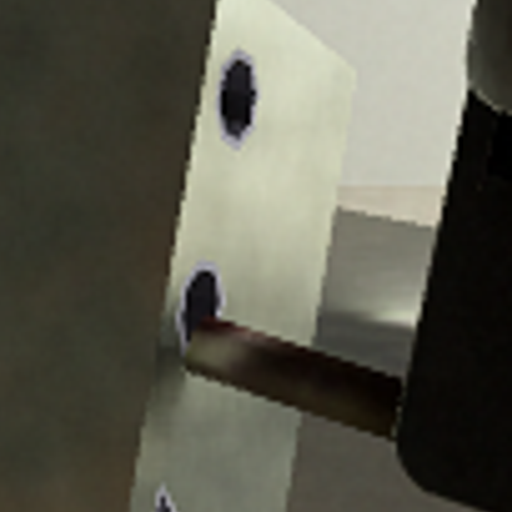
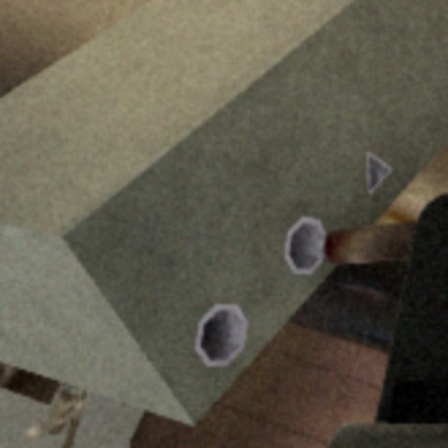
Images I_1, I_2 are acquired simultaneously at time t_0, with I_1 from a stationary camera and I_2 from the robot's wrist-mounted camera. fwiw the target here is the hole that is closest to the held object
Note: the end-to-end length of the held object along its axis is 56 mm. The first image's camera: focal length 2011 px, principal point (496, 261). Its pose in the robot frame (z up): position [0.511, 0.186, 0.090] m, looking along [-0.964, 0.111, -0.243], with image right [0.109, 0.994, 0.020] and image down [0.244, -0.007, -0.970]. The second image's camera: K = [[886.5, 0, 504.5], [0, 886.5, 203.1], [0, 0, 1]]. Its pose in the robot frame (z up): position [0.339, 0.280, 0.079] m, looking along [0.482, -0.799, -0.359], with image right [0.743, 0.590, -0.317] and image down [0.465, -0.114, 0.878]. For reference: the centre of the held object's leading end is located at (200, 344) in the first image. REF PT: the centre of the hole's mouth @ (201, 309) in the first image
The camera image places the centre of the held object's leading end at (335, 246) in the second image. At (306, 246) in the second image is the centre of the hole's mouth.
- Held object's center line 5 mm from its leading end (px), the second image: (368, 244)
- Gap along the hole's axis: 1.4 mm
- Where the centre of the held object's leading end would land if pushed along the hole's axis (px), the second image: (326, 245)
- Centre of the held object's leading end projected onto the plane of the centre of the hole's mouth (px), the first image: (181, 342)
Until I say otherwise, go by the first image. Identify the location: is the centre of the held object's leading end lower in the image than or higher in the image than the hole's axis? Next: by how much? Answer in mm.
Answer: 2.4 mm lower
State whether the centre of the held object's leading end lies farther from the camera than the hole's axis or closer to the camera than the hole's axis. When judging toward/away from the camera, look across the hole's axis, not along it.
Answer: Closer
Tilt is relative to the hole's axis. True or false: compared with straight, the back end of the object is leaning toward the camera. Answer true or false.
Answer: false
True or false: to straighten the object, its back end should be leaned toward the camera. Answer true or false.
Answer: true
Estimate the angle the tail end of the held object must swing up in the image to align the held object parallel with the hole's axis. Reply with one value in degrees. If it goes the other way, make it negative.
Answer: 11
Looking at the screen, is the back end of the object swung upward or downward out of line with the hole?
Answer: downward
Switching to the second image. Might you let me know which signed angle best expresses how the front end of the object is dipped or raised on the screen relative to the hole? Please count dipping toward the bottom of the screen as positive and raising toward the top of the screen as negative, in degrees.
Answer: +11°
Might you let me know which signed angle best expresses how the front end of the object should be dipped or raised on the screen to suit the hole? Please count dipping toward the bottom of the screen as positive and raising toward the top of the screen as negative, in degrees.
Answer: -11°
